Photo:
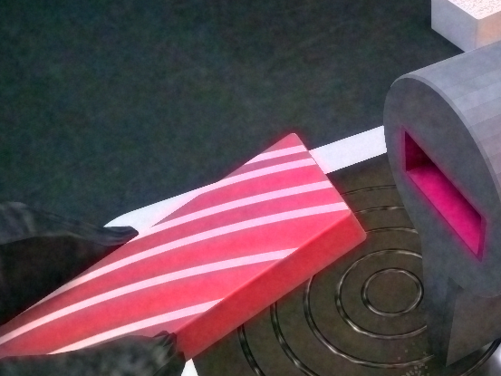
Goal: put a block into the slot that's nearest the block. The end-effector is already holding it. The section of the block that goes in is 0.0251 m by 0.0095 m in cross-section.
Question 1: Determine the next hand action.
Swing the block's tail end 11° up in the image and 12° toward the camera, pivoting on its leading end. Move the block 0.010 m down in the image and 0.007 m toward the camera. Then slide it straight in.
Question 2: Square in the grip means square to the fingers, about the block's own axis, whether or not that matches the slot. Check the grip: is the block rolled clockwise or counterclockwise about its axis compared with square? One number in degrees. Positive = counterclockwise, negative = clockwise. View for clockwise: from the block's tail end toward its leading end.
-3
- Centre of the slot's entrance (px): (440, 192)
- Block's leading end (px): (331, 182)
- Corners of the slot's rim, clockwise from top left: (404, 130), (481, 216), (477, 256), (405, 171)
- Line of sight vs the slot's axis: 67°
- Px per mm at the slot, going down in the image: 5.1
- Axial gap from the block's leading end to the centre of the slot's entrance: 0.017 m
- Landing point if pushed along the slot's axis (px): (409, 150)
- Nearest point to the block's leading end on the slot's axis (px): (361, 227)
